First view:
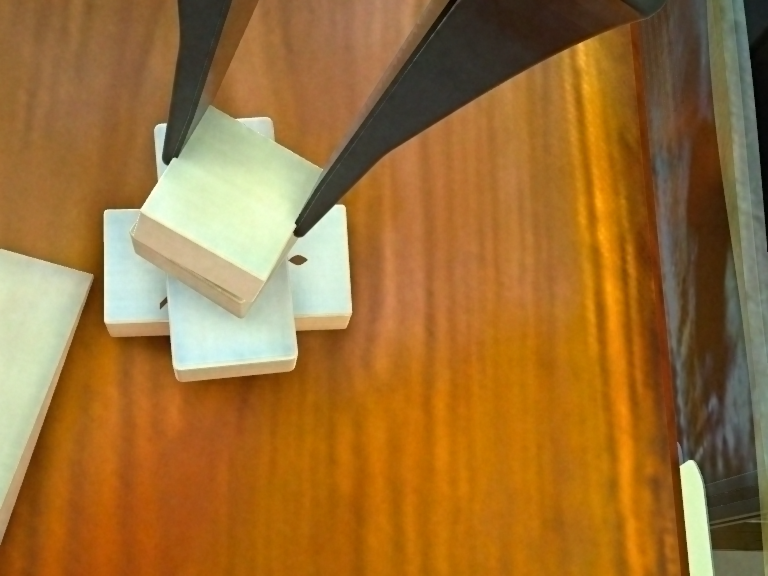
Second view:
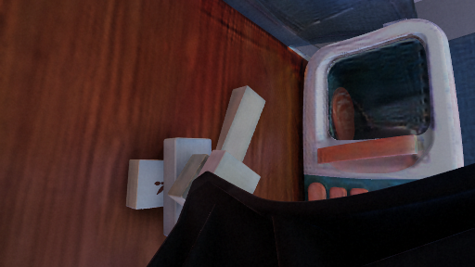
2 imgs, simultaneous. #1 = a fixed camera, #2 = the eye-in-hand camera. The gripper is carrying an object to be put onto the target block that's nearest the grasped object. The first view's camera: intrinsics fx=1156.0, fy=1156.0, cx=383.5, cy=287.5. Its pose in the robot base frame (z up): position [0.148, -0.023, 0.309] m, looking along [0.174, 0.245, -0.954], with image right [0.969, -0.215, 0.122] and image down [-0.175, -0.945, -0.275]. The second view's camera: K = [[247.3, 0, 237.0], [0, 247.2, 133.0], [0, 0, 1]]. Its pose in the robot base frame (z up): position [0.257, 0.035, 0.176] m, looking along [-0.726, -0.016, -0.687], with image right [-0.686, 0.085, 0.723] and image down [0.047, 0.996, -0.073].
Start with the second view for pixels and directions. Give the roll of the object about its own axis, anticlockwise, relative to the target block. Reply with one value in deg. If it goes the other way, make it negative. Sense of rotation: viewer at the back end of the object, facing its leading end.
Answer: 5
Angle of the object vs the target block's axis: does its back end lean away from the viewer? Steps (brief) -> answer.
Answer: If it were straight, the object would be seen about 42° from end-on
It's seen about 32° from end-on
Its back end leans 42 - 32 = 10° toward the viewer, so its leading end points away from the viewer
=> No
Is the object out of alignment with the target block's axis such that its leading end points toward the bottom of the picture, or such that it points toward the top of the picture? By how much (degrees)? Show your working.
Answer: Leading end at x=218, y=184
10 mm back along its center line: x=227, y=186
If it were straight, that would be at x=230, y=185
The difference has a component of 1.6 px toward the bottom of the picture
At about 1.85 px/mm, that's 1.6 / 1.85 = 0.9 mm
Its back end leans asin(0.9 / 10) = 5° that way, so its leading end points toward the top of the picture
=> 5° up
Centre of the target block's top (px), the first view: x=222, y=215
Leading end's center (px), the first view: x=223, y=217
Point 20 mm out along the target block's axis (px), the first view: x=221, y=182
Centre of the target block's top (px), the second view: x=210, y=188
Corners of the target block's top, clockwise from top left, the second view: x=206, y=152, x=235, y=180, x=214, y=223, x=180, y=197
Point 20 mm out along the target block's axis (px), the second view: x=234, y=191
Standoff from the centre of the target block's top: 6.9 mm
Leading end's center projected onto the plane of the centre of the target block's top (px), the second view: x=210, y=183
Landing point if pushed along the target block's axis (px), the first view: x=223, y=227
